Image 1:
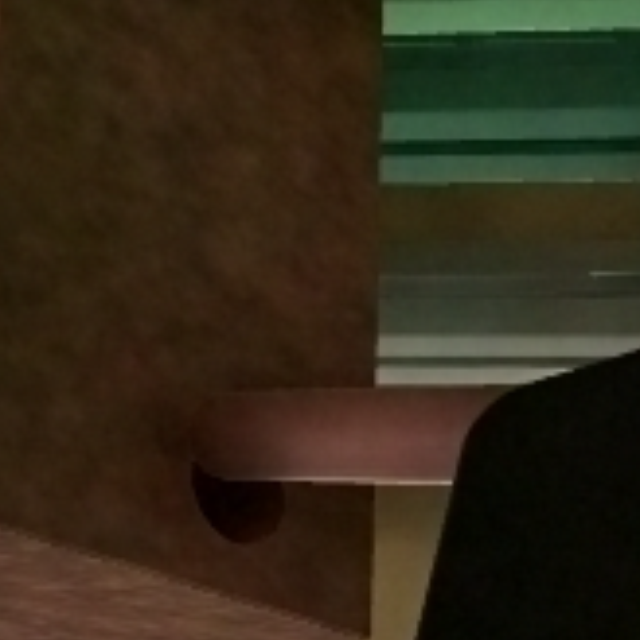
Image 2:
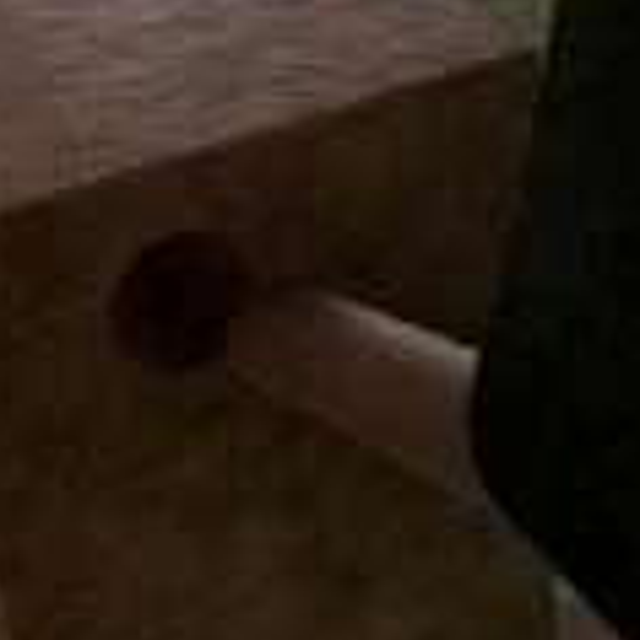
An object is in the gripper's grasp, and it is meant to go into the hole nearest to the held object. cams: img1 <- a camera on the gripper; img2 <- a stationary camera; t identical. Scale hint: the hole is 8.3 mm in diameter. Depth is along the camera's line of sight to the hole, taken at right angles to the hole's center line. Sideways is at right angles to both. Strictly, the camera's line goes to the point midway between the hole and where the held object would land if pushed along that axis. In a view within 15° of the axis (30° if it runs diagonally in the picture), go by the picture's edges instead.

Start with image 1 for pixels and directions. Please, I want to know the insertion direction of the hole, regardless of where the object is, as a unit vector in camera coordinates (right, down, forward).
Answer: [-0.66, 0.25, 0.71]
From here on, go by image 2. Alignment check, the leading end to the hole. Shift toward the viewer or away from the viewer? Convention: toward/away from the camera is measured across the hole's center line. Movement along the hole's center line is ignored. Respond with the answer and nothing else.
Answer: toward
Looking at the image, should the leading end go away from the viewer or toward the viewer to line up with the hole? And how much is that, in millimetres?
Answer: toward, 4.0 mm
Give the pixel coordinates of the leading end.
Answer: (270, 327)
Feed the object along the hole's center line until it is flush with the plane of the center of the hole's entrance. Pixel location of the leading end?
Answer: (258, 317)
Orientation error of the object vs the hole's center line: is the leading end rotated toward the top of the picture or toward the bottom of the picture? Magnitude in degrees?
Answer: down, 7.3 degrees
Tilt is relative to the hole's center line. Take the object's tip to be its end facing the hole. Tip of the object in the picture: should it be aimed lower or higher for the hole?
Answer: higher
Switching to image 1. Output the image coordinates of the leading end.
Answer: (210, 435)
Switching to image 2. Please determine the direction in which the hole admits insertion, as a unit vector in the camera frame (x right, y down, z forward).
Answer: [-0.62, -0.49, 0.62]
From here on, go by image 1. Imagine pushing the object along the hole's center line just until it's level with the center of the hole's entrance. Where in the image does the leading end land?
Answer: (198, 440)
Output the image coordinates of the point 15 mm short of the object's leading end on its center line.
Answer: (356, 435)
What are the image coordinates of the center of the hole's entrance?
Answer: (238, 487)
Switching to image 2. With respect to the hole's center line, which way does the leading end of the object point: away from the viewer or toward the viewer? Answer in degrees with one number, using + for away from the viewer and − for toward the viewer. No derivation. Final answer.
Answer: +14.8
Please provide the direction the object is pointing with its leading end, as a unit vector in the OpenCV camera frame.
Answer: [-0.58, -0.25, 0.77]
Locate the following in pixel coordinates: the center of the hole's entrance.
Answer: (186, 302)
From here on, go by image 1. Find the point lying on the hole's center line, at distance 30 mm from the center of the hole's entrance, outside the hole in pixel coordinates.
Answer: (562, 356)
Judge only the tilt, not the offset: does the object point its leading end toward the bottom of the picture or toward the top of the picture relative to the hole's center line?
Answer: up
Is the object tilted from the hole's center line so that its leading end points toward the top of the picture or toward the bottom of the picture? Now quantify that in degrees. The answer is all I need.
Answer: up, 14.3 degrees
